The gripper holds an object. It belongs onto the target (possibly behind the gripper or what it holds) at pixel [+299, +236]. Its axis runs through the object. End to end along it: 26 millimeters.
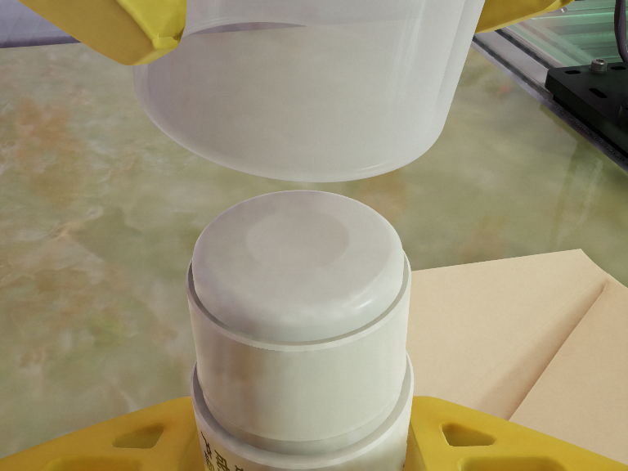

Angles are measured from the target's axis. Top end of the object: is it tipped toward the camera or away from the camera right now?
toward
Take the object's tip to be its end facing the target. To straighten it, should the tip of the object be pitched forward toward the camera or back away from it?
The tip should be pitched forward toward the camera.
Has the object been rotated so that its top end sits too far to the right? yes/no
yes
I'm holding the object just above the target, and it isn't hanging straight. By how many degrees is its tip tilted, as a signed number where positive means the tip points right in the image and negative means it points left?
-7°
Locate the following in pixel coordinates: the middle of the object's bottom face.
[293, 88]
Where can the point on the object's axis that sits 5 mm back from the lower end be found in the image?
[300, 32]
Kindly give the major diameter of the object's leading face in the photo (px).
312 px
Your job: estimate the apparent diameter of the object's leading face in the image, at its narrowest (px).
162 px
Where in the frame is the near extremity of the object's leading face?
[291, 184]
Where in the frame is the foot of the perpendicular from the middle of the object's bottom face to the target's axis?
[297, 87]
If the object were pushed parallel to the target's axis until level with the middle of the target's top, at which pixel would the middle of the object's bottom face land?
[295, 237]
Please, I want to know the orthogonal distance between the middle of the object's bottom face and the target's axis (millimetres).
0.4 mm
